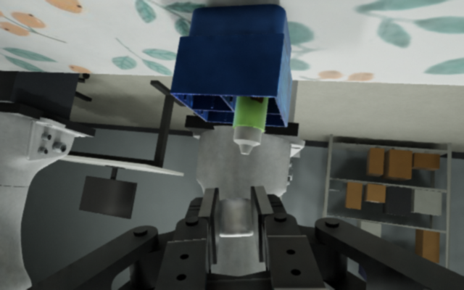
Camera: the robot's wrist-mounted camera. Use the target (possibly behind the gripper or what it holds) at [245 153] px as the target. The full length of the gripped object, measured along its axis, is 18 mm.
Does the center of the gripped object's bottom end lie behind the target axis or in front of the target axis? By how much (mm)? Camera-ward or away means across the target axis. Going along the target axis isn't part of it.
Unclear from this view: somewhere between 0 mm and 17 mm behind. A closer look or another angle would help.

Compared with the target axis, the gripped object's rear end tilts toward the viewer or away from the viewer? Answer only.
toward

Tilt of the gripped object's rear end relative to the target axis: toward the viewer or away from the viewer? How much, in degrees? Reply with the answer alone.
toward, 10.2°

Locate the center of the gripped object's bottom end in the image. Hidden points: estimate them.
x=234, y=200

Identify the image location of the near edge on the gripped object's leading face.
x=234, y=198

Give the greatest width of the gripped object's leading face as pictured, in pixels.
33 px

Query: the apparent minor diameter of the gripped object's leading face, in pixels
5 px

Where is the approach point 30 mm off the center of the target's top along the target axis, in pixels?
x=237, y=209

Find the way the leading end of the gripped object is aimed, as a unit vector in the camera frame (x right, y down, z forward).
[-0.04, -0.94, 0.33]

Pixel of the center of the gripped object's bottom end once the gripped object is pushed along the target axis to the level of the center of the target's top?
x=241, y=153
